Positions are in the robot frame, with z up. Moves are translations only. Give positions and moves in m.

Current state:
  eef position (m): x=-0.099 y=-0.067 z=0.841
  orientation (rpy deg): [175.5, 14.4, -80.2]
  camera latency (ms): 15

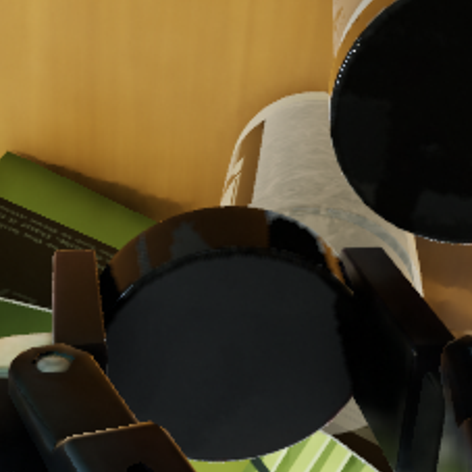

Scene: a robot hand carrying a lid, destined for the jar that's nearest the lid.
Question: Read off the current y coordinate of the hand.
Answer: -0.067 m
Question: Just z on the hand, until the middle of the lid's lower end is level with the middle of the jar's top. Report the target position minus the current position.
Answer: x=0.000 y=0.000 z=-0.024
